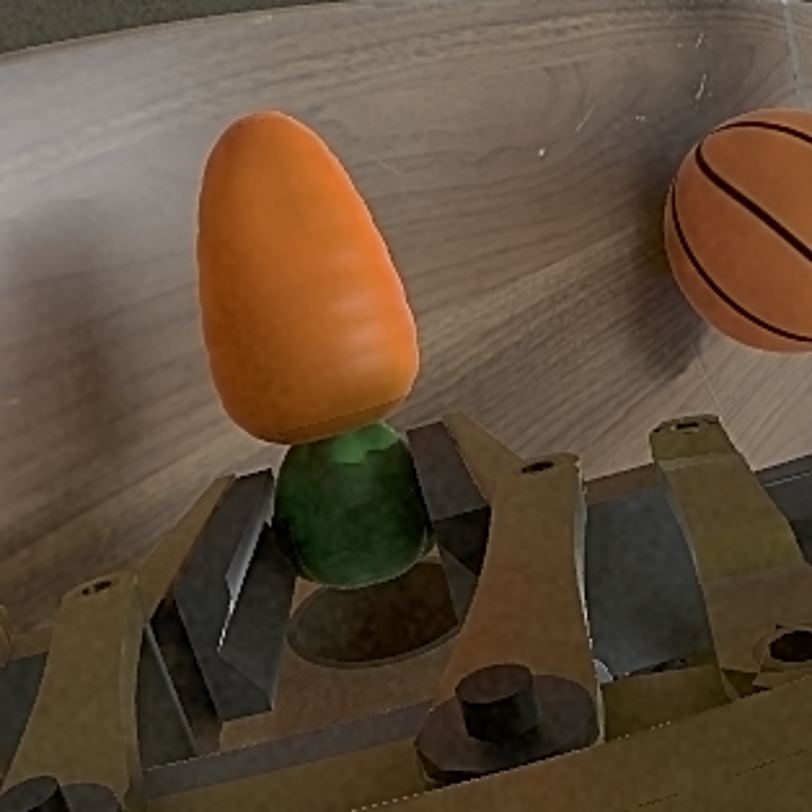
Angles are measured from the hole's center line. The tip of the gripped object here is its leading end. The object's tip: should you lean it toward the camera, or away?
away
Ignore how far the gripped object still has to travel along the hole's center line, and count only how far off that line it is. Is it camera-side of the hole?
Yes.
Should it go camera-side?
No.
